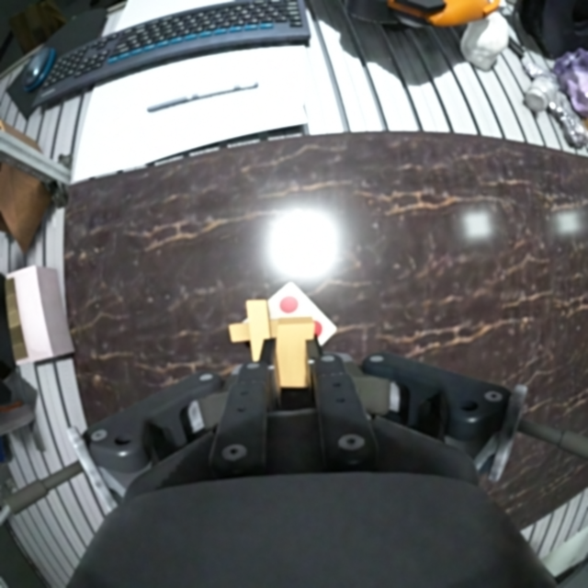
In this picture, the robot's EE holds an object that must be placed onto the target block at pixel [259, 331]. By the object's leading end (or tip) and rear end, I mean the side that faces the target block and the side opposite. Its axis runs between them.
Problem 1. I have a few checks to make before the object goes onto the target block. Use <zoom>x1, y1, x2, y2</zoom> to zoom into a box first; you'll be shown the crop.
<zoom>210, 260, 380, 430</zoom>
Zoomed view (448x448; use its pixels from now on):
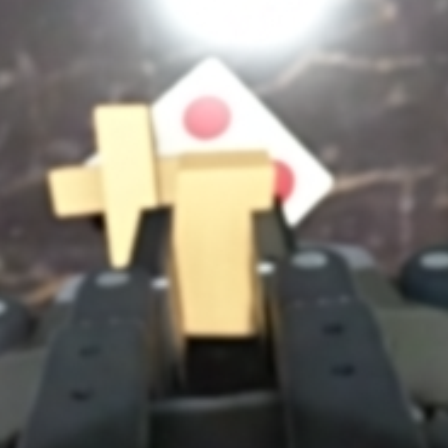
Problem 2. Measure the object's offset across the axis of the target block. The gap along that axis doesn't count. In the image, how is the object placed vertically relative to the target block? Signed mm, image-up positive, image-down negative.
-4.4 mm
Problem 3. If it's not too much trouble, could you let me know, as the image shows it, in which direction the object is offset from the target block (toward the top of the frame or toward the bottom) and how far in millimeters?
Toward the bottom of the frame, 4.4 mm
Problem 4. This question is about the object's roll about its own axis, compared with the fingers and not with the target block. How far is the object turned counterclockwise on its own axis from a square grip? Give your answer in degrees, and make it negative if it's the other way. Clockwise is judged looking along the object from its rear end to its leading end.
-10
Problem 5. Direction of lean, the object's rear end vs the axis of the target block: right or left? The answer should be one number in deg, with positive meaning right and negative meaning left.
0
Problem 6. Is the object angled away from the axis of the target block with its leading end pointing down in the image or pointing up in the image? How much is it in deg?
up, 14°
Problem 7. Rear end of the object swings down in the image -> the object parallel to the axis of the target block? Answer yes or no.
no
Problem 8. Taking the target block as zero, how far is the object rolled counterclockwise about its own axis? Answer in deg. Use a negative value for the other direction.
-10
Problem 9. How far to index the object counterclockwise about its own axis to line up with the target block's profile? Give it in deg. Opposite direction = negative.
10
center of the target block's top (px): (129, 189)
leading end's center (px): (219, 226)
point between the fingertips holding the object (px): (215, 244)
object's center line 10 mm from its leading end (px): (219, 245)
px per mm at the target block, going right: 4.0
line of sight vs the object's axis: 22°
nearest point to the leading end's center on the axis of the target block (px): (111, 204)
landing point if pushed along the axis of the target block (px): (220, 207)
